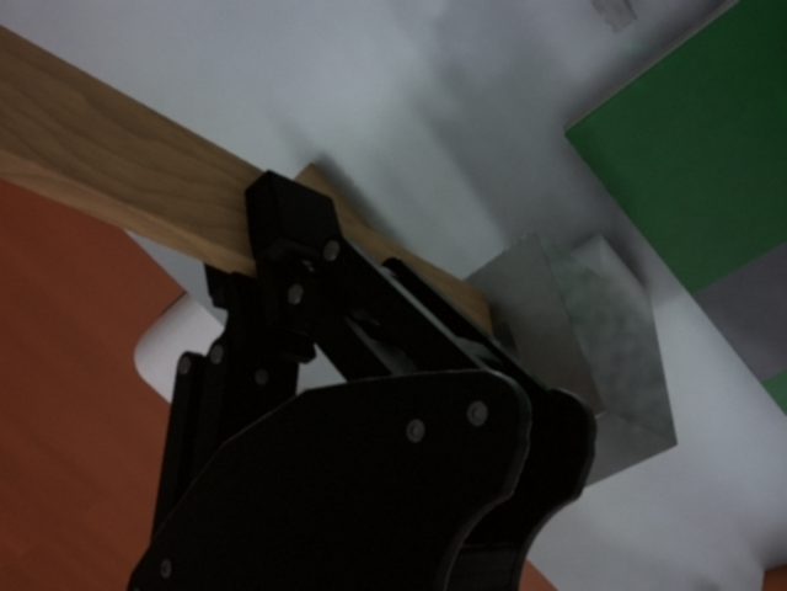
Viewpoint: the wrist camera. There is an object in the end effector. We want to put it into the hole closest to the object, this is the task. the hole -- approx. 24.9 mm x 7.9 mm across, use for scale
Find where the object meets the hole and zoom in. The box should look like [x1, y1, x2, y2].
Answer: [340, 210, 560, 430]
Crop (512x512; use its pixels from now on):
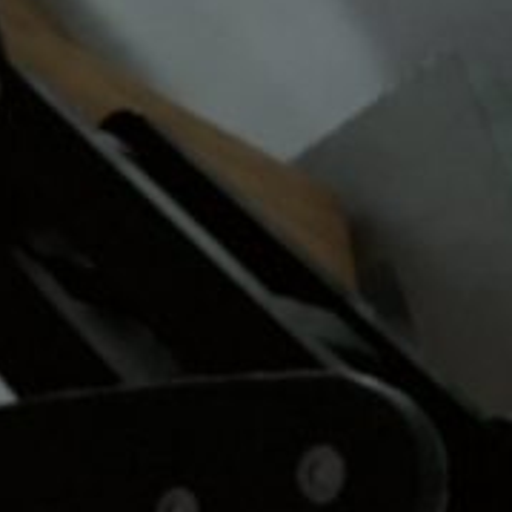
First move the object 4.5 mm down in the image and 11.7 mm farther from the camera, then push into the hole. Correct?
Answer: No. That move goes the wrong way. Turn the object 8 degrees counterclockwise, as seen from its rear end. Shift the object 4.5 mm down in the image and 11.7 mm closer to the camera. Then guide it straight in.
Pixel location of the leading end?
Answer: (334, 290)
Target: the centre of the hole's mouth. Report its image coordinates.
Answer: (393, 361)
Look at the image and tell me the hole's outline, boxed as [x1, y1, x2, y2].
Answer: [338, 256, 452, 473]
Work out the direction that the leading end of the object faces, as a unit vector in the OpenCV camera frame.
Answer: [0.67, 0.32, 0.67]
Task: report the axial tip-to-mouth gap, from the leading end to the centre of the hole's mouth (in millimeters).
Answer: 1.2
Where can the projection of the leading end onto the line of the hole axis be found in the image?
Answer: (387, 358)
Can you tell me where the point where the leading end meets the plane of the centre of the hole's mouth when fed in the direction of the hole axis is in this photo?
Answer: (340, 293)
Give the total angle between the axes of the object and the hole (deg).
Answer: 1
